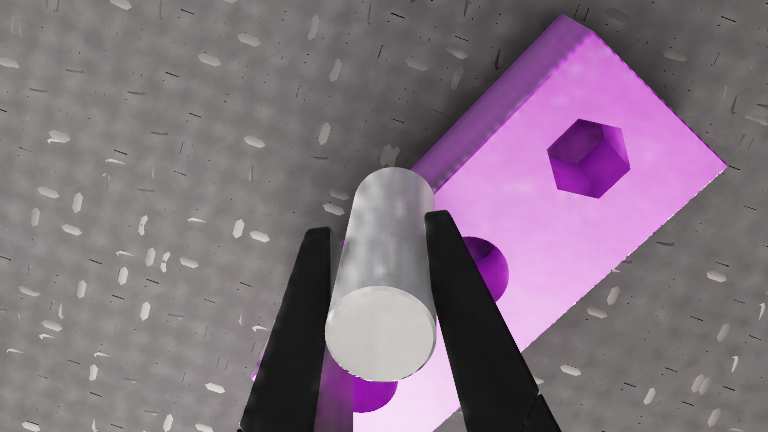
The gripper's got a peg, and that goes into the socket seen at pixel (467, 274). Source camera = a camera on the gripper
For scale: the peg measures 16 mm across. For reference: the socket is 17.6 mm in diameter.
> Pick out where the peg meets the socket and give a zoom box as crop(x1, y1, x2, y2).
crop(250, 30, 630, 410)
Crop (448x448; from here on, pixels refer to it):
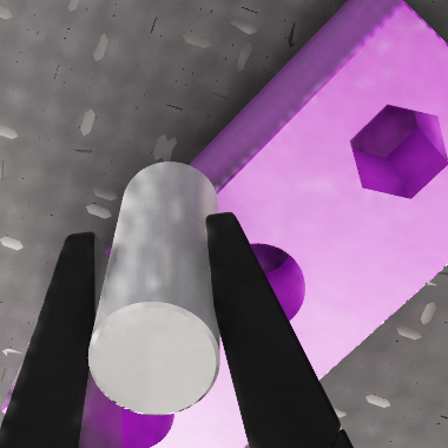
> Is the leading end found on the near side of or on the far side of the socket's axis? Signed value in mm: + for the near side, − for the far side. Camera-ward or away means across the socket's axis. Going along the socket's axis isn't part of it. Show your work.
Leading end at (170, 205), socket at (256, 288)
Gap along the axis ≈ 10.7 mm
Pushed straight in, it lands at (174, 188)
Its miss has a component of 97.1 px to the near side
Scale that way ≈ 5.26 px/mm
Offset = 97.1 / 5.26 = 18.5 mm
Answer: 18.5
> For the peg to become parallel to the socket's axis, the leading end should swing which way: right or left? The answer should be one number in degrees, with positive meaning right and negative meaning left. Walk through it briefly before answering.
Leading end at (170, 205)
30 mm back along its center line: (161, 289)
If it were straight, that would be at (157, 270)
The difference has a component of 4.1 px right
At about 7.22 px/mm, that's 4.1 / 7.22 = 0.6 mm
Its back end leans asin(0.6 / 30) = 1° that way, so its leading end points left
Answer: 1
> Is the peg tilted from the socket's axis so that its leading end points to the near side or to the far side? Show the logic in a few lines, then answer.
If it were straight, the peg would be seen about 17° from end-on
It's seen about 23° from end-on
Its back end leans 23 - 17 = 6° to the far side, so its leading end points to the near side
Answer: Near side
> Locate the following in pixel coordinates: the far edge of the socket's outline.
(254, 332)
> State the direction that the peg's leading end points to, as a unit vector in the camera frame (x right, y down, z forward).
[0.05, -0.40, 0.92]
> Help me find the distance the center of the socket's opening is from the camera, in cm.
17.9 cm
